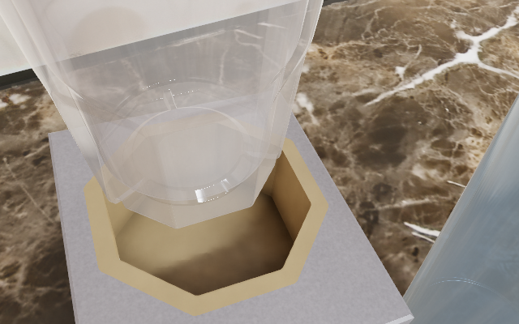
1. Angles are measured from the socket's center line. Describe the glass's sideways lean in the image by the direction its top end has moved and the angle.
Left, 3.5°

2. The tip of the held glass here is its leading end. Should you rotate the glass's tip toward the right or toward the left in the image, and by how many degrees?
Toward the left, 3.5°

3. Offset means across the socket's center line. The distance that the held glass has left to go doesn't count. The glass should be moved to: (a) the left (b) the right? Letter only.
b

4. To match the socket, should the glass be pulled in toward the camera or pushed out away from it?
Pulled in
